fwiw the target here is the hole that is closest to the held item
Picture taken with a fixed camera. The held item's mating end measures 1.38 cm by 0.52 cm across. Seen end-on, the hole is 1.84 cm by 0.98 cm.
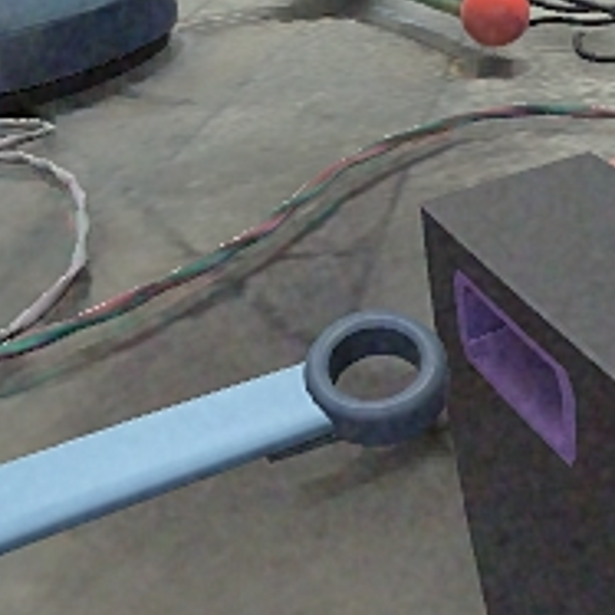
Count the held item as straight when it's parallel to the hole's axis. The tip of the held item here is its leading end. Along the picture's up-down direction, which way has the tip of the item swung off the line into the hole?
Downward
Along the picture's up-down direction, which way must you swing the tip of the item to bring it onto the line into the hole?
Upward
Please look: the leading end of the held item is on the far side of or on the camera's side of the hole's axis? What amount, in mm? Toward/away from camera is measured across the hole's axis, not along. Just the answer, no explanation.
far side, 0.9 mm
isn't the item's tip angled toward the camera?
yes
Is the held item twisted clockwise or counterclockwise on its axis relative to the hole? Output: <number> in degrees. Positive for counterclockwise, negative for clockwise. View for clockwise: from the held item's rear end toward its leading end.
-11
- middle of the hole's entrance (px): [510, 364]
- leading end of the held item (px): [442, 353]
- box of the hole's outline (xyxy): [461, 280, 564, 453]
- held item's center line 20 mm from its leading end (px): [247, 421]
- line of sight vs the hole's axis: 68 degrees
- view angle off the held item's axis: 77 degrees
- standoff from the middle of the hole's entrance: 5.8 mm
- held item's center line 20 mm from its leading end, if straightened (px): [252, 433]
